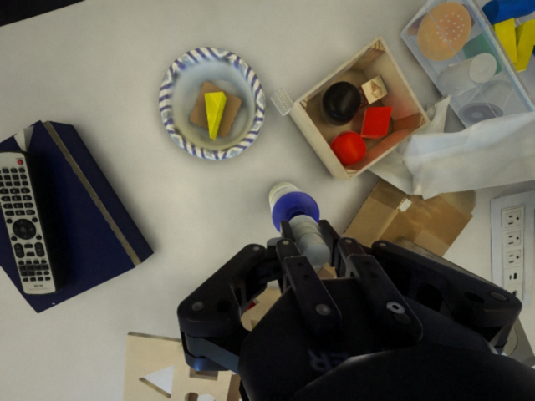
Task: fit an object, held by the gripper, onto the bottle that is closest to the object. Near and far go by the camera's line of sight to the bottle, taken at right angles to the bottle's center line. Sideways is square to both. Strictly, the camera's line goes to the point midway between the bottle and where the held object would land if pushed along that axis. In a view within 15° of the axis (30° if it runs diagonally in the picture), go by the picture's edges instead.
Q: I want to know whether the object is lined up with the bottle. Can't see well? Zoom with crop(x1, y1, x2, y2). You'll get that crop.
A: crop(250, 170, 350, 270)
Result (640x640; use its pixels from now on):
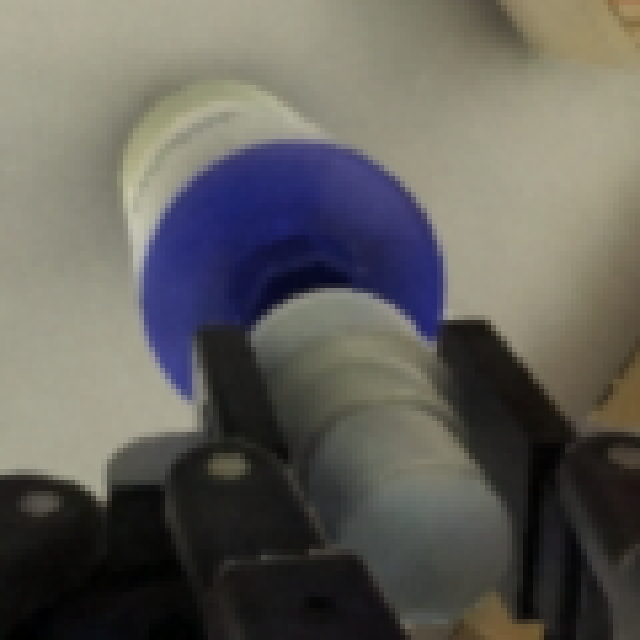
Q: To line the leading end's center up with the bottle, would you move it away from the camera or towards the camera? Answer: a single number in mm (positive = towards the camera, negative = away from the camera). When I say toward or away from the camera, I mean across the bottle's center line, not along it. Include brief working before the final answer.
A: Leading end at (331, 387), bottle at (311, 323)
Gap along the axis ≈ 21.9 mm
Pushed straight on, it lands at (304, 340)
Its miss has a component of 10.5 px away from the camera
Scale that way ≈ 6.34 px/mm
Offset = 10.5 / 6.34 = 1.7 mm
Final answer: +1.7
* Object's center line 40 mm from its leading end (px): (403, 511)
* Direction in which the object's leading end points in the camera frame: [-0.02, -0.18, 0.98]
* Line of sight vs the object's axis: 21°
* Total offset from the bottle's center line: 2.8 mm
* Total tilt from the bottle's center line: 0°
